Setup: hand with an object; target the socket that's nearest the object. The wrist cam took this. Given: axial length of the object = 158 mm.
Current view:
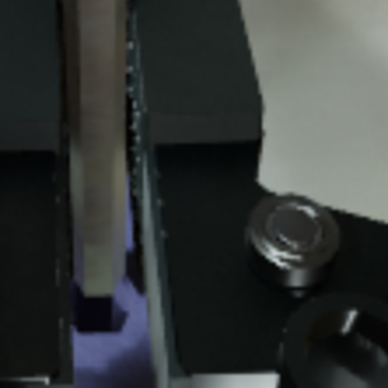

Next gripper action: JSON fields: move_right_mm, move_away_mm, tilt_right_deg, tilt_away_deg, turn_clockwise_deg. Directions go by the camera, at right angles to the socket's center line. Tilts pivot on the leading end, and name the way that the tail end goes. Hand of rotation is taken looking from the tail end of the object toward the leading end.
{"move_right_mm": 0.1, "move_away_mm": 0.0, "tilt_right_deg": 2, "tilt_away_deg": -7, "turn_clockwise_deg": 0}
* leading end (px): [97, 276]
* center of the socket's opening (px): [97, 295]
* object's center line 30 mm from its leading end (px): [95, 68]
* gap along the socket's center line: 4.3 mm
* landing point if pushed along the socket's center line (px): [96, 295]
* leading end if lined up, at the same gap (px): [98, 276]
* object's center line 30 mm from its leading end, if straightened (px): [105, 105]
